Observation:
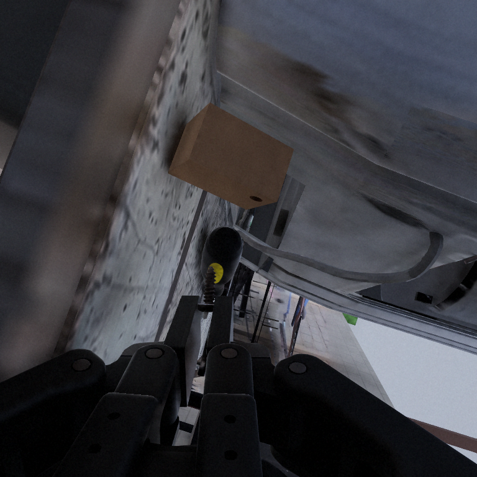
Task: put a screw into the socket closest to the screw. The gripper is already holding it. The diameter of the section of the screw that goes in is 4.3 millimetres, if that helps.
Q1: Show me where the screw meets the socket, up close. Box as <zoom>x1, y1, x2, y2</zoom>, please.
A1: <zoom>120, 130, 330, 340</zoom>
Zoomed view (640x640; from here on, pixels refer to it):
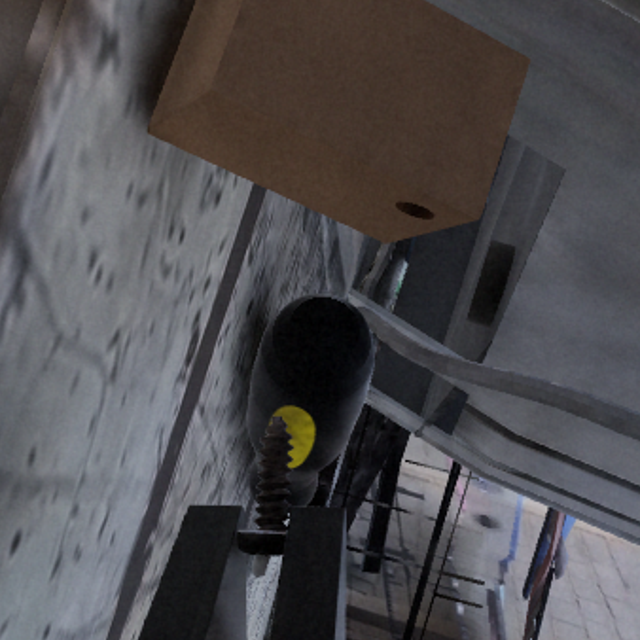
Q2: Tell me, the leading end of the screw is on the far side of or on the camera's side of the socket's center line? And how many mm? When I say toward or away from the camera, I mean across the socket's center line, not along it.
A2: Far side, 2.4 mm
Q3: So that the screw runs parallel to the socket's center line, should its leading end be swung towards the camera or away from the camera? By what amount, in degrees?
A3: Away, 0.7°
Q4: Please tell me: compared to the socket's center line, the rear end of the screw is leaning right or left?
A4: Right
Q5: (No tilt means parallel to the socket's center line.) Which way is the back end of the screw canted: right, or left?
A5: It's canted right.
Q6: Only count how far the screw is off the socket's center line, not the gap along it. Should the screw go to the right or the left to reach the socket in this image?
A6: The right
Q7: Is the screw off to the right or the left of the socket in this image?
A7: The left
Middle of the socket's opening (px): (414, 210)
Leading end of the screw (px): (277, 416)
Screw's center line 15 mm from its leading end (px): (269, 540)
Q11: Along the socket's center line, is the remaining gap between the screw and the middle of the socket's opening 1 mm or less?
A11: No
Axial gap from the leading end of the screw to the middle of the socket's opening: 29.8 mm
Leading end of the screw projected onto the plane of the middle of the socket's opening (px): (352, 195)
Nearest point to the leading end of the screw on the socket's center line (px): (340, 435)
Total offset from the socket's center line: 8.4 mm
